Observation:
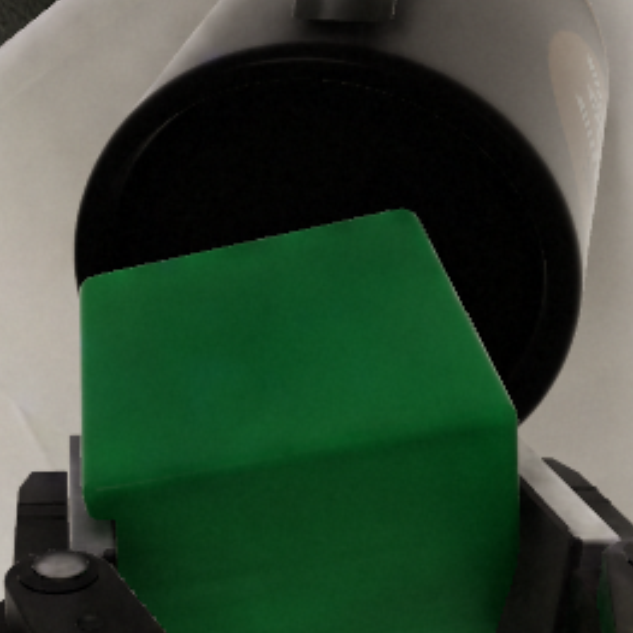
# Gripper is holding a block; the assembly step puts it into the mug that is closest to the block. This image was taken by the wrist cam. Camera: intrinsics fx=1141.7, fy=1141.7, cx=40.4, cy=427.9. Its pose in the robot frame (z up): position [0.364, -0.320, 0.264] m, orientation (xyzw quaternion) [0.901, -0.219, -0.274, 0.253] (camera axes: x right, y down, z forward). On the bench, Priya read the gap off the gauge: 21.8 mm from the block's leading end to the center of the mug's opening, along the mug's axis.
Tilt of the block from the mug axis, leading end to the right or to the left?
Left
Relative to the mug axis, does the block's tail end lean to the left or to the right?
Right
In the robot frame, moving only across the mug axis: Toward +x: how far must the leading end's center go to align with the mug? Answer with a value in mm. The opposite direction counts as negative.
2
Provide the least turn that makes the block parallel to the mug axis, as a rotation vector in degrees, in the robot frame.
[-12, -18, 0]
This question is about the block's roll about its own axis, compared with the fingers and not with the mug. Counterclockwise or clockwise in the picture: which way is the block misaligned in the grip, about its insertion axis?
counterclockwise
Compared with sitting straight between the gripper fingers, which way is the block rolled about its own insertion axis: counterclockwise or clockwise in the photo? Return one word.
counterclockwise
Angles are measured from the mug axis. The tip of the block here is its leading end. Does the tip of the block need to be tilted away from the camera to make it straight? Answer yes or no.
no
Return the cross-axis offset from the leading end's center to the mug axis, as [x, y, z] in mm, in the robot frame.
[1.5, -0.1, 0.0]
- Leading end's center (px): [264, 372]
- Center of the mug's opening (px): [302, 301]
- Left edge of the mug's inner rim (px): [97, 217]
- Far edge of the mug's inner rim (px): [232, 458]
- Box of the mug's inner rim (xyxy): [91, 81, 549, 480]
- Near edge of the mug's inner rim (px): [394, 96]
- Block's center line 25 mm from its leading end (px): [288, 473]
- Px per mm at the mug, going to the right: 5.9
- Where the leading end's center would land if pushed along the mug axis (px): [294, 304]
